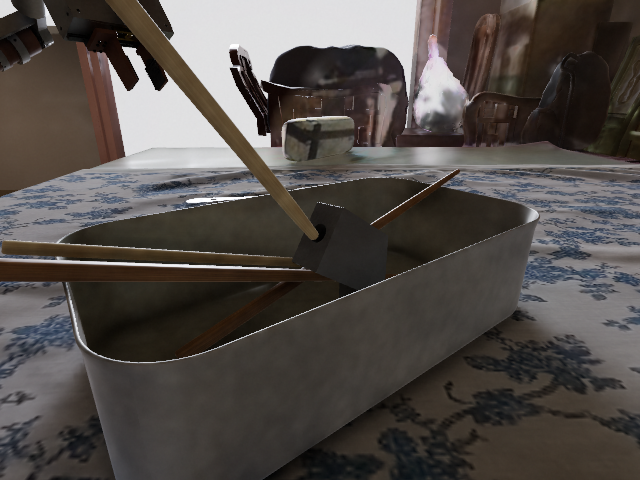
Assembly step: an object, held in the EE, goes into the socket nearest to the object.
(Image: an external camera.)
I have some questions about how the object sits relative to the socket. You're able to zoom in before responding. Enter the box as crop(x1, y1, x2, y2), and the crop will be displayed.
crop(250, 170, 350, 270)
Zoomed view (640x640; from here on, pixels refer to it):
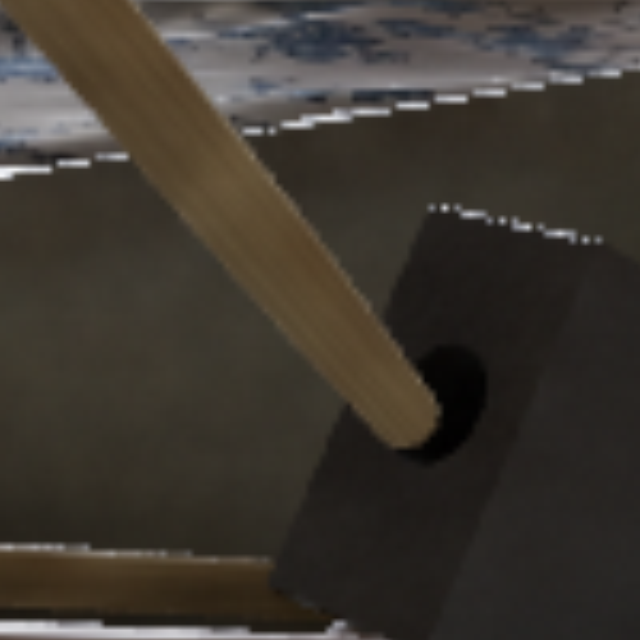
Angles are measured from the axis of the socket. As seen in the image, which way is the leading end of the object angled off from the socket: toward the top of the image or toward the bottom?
bottom
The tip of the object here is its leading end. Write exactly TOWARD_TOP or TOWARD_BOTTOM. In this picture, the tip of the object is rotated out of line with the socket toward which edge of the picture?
TOWARD_BOTTOM
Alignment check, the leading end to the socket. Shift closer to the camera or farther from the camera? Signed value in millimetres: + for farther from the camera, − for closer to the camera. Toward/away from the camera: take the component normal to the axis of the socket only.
4.7
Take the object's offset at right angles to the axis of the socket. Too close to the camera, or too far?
Too close.
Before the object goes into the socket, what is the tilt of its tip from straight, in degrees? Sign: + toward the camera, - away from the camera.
-2.6°
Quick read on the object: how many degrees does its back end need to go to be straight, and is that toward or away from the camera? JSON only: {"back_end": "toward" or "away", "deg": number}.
{"back_end": "away", "deg": 2.6}
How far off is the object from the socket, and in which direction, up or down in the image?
1.8 mm down
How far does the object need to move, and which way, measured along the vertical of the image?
1.8 mm toward the top
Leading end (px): (415, 427)
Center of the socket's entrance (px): (437, 404)
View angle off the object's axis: 48.2 degrees
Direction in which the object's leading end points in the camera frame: [0.46, 0.57, 0.68]
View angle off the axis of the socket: 48.2 degrees
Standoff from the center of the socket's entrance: 4.9 mm
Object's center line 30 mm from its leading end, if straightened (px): (17, 224)
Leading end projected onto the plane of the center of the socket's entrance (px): (469, 455)
